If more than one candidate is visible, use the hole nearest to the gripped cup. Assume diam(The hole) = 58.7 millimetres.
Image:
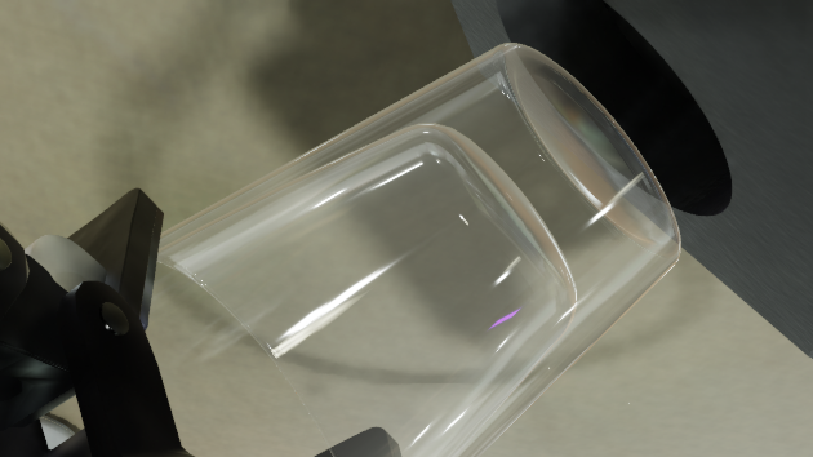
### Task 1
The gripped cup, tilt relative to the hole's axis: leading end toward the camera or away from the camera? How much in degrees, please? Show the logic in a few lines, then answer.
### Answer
Leading end at (586, 152)
50 mm back along its center line: (369, 313)
If it were straight, that would be at (379, 326)
The difference has a component of 0.2 px toward the camera
At about 0.59 px/mm, that's 0.2 / 0.59 = 0.3 mm
Its rear end leans asin(0.3 / 50) = 0° that way
So: 0°

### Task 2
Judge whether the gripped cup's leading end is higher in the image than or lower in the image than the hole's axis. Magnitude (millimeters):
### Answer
6.3 mm lower
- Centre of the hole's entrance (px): (601, 94)
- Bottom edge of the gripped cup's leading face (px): (673, 262)
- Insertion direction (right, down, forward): [0.75, -0.65, -0.14]
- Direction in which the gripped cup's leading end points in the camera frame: [0.79, -0.60, -0.13]
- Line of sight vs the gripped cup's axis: 75°
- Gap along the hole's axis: 8.9 mm
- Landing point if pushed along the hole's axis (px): (625, 120)
